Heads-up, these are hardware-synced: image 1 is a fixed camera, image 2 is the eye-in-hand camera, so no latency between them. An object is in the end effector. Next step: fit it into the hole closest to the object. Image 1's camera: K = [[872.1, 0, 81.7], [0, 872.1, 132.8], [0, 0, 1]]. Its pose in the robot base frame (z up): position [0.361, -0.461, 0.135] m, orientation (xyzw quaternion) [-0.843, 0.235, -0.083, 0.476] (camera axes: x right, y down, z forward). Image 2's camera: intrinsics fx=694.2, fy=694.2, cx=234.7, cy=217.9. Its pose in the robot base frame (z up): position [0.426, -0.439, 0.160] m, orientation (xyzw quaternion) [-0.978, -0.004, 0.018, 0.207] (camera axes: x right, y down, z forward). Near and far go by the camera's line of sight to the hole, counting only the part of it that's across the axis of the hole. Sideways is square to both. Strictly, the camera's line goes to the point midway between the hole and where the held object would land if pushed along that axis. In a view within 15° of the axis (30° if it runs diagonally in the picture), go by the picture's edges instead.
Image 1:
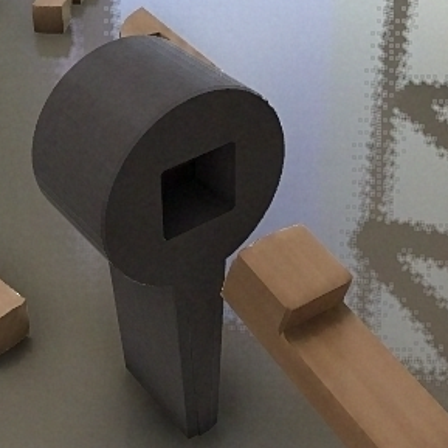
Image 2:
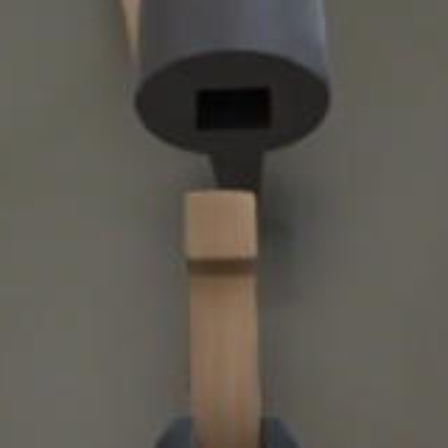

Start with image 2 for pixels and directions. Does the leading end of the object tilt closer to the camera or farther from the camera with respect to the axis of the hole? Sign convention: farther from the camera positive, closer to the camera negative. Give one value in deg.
-14.2
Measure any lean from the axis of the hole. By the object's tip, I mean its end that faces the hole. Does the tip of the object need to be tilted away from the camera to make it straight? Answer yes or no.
yes
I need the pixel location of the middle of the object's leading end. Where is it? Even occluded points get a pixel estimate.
(219, 191)
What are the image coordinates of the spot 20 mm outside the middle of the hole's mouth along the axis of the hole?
(235, 213)
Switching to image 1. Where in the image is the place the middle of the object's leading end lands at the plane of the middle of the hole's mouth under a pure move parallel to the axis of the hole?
(186, 197)
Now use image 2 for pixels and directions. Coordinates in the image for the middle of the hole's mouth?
(232, 110)
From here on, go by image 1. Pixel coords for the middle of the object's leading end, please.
(255, 253)
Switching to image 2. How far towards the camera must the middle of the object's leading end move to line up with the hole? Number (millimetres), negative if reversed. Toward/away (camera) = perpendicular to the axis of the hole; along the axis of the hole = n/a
0.2
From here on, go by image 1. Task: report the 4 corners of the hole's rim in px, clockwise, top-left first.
(160, 172), (235, 139), (235, 208), (163, 242)
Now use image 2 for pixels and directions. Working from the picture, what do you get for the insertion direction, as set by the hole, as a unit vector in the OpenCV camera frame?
[-0.02, -0.91, 0.41]
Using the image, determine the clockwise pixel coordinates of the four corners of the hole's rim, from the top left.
(190, 90), (272, 87), (271, 127), (197, 130)
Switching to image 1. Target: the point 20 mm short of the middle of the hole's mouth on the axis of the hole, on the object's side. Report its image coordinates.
(290, 262)
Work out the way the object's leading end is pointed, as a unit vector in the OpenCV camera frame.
[-0.51, -0.62, 0.60]
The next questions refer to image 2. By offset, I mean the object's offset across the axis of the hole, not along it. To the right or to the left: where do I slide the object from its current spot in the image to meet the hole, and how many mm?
To the right, 2.5 mm
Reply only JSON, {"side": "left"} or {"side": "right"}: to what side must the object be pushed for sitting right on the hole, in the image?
{"side": "right"}
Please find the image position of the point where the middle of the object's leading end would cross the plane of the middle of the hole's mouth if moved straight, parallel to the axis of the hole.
(218, 110)
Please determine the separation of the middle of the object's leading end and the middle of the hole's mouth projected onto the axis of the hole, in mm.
15.8 mm
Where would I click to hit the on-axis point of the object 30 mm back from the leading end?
(224, 376)
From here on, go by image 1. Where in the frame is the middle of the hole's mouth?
(199, 191)
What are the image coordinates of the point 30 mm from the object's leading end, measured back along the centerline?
(418, 435)
